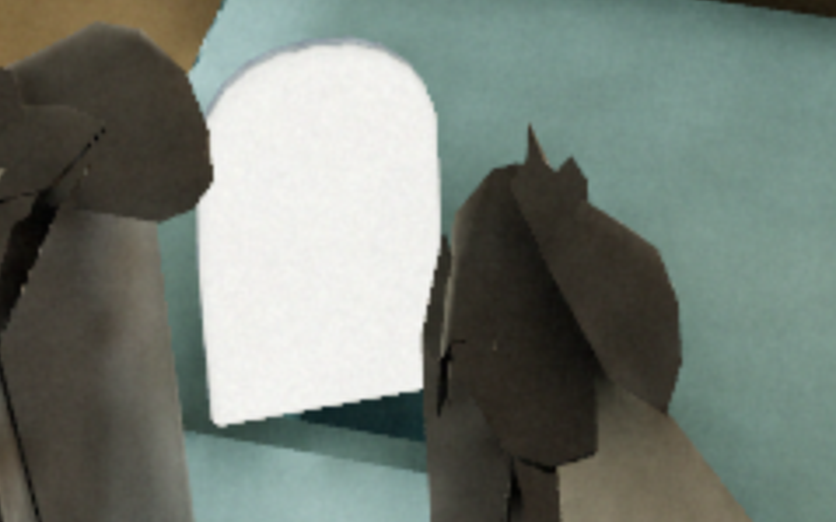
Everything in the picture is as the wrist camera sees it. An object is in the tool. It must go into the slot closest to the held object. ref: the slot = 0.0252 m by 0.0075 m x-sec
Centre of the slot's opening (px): (421, 408)
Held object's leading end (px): (323, 400)
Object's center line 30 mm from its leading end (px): (317, 124)
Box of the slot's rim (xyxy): [271, 353, 569, 465]
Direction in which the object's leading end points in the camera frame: [-0.03, 0.64, 0.77]
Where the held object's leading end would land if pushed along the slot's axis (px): (324, 412)
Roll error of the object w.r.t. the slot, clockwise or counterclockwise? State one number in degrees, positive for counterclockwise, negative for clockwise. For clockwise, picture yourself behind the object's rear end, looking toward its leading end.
+26
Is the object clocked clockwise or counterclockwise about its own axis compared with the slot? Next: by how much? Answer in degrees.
Counterclockwise, 26°
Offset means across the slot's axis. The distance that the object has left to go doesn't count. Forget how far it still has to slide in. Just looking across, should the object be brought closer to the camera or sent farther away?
farther away
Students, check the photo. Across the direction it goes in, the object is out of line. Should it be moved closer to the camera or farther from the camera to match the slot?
Farther
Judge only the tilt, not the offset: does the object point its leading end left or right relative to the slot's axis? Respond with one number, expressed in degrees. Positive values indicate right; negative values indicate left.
0
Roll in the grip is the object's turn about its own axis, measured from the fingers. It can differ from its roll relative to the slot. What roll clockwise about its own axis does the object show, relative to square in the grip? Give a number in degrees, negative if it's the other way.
-14
